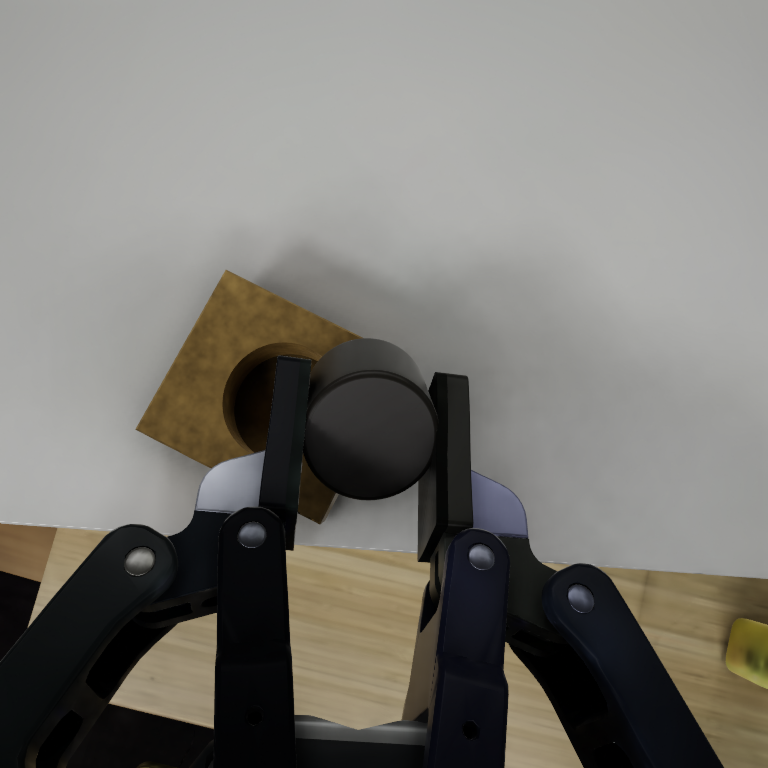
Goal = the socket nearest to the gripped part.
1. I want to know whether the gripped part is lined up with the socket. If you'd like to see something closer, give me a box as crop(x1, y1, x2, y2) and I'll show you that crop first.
crop(130, 180, 580, 630)
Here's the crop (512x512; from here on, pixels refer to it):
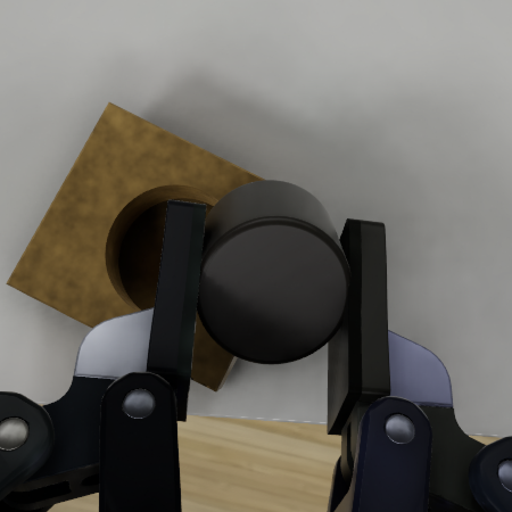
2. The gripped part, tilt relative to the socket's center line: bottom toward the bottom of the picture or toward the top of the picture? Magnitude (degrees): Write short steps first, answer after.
Bottom at (267, 247)
20 mm back along its center line: (272, 279)
If it were straight, that would be at (267, 233)
The difference has a component of 45.1 px toward the bottom of the picture
At about 5.16 px/mm, that's 45.1 / 5.16 = 8.7 mm
Its top leans asin(8.7 / 20) = 26° that way, so its bottom points toward the top of the picture
Answer: up, 26 degrees
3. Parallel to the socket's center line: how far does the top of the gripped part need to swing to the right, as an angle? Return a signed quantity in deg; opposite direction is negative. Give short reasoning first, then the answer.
Bottom at (267, 247)
20 mm back along its center line: (272, 279)
If it were straight, that would be at (267, 233)
The difference has a component of 5.6 px to the right
At about 5.2 px/mm, that's 5.6 / 5.2 = 1.1 mm
Its top leans asin(1.1 / 20) = 3° that way, so its bottom points to the left
Answer: -3
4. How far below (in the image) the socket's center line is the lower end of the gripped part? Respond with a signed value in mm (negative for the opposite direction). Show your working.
Bottom at (267, 247), socket at (173, 251)
Gap along the axis ≈ 11.3 mm
Pushed straight in, it lands at (267, 254)
Its miss has a component of 2.2 px toward the bottom of the picture
Scale that way ≈ 4.27 px/mm
Offset = 2.2 / 4.27 = 0.5 mm
Answer: 0.5
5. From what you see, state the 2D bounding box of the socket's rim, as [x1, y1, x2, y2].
[105, 185, 240, 319]
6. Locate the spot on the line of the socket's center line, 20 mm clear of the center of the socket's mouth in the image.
(161, 239)
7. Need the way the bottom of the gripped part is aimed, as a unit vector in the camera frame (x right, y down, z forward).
[-0.08, -0.29, 0.95]
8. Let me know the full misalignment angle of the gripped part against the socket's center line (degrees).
26 degrees
